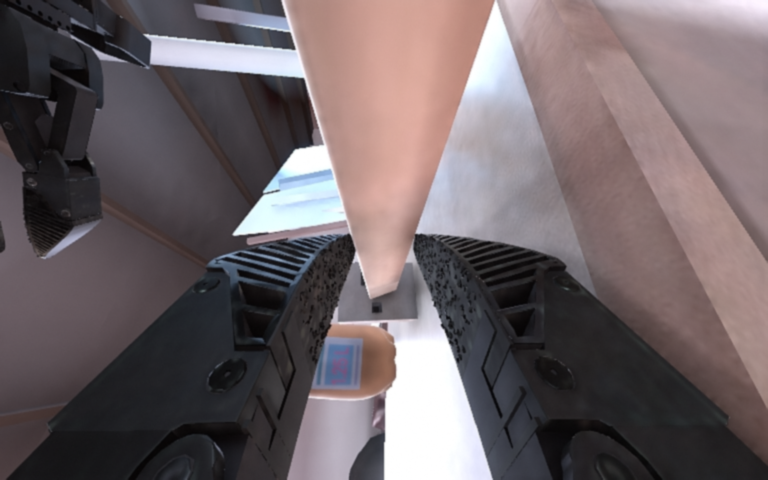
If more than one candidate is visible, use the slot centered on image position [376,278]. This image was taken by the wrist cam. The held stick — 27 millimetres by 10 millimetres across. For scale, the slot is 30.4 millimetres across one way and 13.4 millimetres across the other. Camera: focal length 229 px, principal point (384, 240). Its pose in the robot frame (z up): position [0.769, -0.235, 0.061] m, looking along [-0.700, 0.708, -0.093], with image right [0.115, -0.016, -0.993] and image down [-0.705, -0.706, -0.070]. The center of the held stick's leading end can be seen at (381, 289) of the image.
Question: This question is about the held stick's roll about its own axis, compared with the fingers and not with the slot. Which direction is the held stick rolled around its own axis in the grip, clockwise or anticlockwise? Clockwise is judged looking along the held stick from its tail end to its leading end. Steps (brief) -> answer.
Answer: Across its leading end, its midline runs from (368, 294) to (394, 284)
Square in the fingers, that would run from (367, 289) to (395, 289)
So it's rolled about 20° anticlockwise
Answer: Anticlockwise
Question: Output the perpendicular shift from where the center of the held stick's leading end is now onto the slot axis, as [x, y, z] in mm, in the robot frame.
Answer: [4.1, 10.2, 5.8]
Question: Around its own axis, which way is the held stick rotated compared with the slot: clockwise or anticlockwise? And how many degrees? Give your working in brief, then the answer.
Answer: Across its leading end, its midline runs from (368, 294) to (394, 284)
Matched to the slot, that would run from (367, 290) to (395, 288)
So it's rolled about 18° anticlockwise
Answer: 18 deg anticlockwise
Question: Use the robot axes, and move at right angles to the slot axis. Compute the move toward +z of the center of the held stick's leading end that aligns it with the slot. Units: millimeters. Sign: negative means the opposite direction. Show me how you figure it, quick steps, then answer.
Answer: Move to the right ≈ -5.4 mm, along [0.01, 0.03, -1.00]
Move toward the bottom of the picture ≈ -11.1 mm, along [-0.37, -0.93, -0.03]
z: -5.4 × -1.0 + -11.1 × -0.03 = 5.7 mm
Answer: 5.7
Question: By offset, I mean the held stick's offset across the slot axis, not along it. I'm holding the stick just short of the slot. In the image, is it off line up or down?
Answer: down
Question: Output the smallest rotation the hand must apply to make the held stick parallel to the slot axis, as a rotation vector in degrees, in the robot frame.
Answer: [2, 5, 1]
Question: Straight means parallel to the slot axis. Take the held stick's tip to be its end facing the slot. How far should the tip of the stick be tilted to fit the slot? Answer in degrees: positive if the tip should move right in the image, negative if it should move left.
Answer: -6°
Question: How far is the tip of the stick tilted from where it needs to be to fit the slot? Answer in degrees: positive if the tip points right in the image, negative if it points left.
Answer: +6°
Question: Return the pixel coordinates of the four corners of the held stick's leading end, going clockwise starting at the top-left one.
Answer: (366, 289), (392, 280), (396, 289), (370, 299)
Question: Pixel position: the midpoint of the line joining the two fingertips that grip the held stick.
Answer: (384, 231)
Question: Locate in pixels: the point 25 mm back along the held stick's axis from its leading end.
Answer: (381, 284)
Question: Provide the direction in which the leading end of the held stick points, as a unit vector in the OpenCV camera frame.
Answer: [-0.01, 0.38, 0.92]
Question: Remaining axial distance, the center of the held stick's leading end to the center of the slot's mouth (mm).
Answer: Hard to tell from nearly end-on: about 0 to 23 mm. A side view would settle it.
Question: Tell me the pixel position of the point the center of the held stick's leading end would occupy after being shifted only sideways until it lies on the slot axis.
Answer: (376, 278)
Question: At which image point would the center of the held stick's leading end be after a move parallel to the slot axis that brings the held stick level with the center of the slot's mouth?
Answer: (381, 289)
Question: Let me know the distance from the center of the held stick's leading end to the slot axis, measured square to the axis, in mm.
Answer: 12.4
